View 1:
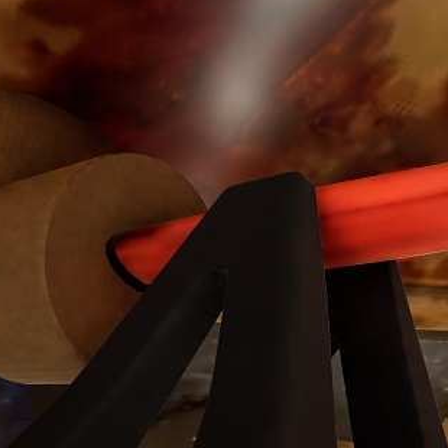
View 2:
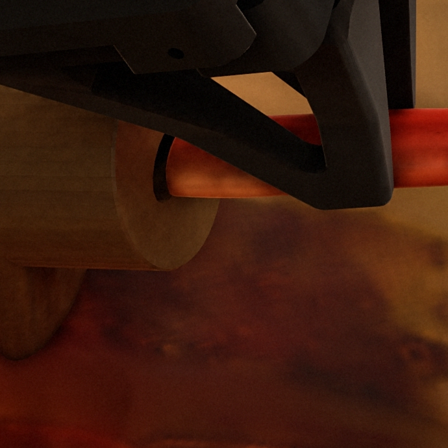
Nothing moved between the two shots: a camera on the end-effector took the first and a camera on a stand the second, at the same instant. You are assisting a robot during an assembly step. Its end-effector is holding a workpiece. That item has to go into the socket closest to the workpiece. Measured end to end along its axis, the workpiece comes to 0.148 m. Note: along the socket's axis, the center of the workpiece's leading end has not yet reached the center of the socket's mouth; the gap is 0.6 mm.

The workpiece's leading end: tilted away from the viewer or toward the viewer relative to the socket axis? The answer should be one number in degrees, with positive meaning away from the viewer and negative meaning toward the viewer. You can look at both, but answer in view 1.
3.0
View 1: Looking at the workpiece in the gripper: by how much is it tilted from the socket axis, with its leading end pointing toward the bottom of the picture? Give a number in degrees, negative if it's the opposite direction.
0.8
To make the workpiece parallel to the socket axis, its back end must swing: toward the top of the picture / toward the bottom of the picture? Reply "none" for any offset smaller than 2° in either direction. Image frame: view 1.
none
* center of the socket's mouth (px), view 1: (144, 263)
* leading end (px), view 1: (146, 262)
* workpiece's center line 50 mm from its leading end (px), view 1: (388, 218)
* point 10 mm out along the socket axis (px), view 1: (185, 257)
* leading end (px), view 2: (174, 159)
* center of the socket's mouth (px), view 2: (171, 159)
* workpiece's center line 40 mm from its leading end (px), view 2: (378, 149)
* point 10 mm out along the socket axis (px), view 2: (220, 160)
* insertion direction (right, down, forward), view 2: [-0.85, -0.02, 0.53]
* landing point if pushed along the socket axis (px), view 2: (171, 159)
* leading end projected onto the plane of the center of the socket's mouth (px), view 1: (144, 262)
